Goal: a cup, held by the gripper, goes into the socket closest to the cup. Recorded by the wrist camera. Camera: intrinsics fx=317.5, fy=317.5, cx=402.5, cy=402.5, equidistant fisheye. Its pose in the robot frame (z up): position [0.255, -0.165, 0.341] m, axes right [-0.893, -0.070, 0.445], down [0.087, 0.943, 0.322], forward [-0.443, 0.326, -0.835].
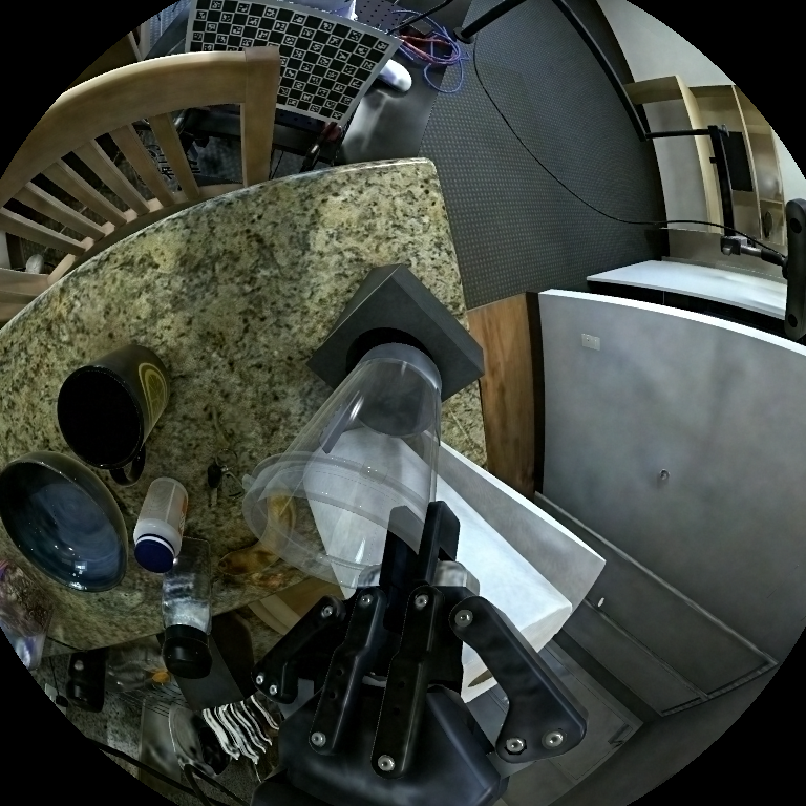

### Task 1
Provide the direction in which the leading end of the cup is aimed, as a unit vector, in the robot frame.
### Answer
[-0.57, -0.30, -0.76]

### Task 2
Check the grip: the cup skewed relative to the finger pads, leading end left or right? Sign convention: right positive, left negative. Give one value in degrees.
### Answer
0

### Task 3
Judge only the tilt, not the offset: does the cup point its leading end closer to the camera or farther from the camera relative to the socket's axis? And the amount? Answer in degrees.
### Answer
0 degrees

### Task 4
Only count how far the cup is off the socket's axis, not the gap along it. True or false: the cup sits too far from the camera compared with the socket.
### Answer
True

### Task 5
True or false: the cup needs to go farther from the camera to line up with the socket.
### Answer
False

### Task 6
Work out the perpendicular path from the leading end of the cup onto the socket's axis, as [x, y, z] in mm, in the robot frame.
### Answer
[9.1, -6.6, -3.9]

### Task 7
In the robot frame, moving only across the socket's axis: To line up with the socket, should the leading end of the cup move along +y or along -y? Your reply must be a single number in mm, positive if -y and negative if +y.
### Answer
7

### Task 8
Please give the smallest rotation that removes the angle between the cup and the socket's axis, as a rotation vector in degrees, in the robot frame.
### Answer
[0, -1, 1]

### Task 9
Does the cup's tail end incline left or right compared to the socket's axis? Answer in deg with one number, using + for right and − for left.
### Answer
-1
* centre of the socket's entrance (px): (388, 369)
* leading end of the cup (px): (398, 381)
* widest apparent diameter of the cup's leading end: 85 px
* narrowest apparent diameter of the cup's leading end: 70 px
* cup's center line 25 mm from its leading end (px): (392, 398)
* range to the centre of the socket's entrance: 26.9 cm
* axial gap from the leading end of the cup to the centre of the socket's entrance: 6 mm
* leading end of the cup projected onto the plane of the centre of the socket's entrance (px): (400, 377)
